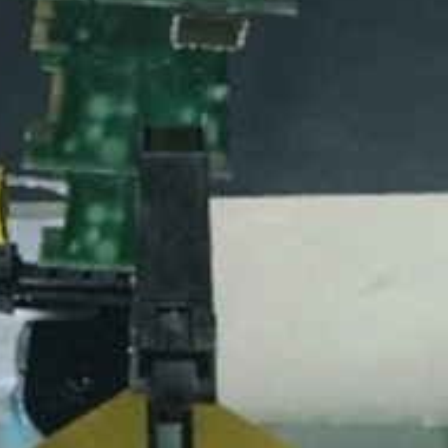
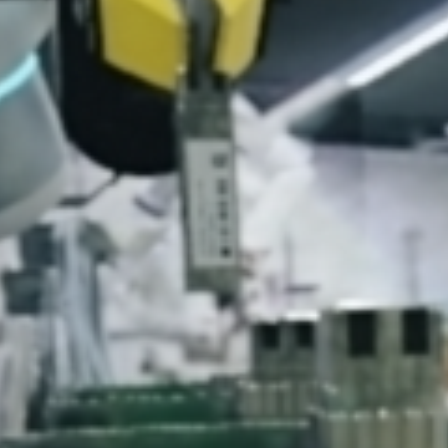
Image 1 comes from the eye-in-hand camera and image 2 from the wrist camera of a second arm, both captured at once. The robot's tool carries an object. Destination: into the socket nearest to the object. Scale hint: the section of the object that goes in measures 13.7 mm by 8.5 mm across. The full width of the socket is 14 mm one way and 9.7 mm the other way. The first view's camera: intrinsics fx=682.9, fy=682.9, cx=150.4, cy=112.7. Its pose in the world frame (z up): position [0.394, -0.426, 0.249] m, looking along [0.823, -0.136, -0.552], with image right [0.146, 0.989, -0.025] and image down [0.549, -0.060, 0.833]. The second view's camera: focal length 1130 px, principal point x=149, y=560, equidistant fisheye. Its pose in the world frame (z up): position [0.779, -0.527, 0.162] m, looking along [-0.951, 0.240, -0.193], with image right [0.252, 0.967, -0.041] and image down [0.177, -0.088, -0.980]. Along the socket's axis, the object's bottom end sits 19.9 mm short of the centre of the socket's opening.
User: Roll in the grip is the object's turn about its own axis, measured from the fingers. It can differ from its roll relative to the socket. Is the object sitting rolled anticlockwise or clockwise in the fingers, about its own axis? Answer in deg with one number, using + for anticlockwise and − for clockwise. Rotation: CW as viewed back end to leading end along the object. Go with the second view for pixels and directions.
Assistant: 2.8

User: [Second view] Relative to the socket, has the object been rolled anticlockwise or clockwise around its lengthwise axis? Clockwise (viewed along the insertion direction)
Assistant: Anticlockwise

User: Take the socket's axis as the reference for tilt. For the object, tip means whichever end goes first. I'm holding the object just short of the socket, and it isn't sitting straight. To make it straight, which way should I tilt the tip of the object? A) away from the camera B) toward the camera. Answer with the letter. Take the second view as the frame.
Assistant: A

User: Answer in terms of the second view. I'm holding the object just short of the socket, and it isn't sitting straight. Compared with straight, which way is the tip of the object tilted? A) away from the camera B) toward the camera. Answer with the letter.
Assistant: B

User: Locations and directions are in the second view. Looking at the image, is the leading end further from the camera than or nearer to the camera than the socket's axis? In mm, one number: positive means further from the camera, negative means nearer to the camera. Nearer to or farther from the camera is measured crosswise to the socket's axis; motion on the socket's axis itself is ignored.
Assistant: -6.7

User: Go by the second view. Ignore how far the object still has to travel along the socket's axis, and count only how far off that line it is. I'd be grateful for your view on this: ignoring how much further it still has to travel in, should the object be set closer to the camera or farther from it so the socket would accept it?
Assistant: farther
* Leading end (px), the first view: x=174, y=123
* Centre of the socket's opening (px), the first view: x=208, y=32
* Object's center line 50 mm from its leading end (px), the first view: x=174, y=372
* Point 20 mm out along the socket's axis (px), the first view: x=211, y=109
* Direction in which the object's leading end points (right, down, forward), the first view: [0.02, -0.79, 0.61]
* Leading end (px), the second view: x=212, y=294
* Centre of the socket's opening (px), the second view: x=240, y=372
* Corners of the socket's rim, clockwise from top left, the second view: x=211, y=372, x=265, y=371, x=270, y=372, x=214, y=374
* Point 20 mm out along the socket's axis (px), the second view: x=237, y=294
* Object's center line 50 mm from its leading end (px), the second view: x=203, y=100
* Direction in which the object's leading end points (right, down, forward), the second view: [0.04, 0.99, 0.13]
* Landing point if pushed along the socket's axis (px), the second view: x=215, y=374
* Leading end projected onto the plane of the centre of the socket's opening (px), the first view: x=174, y=48
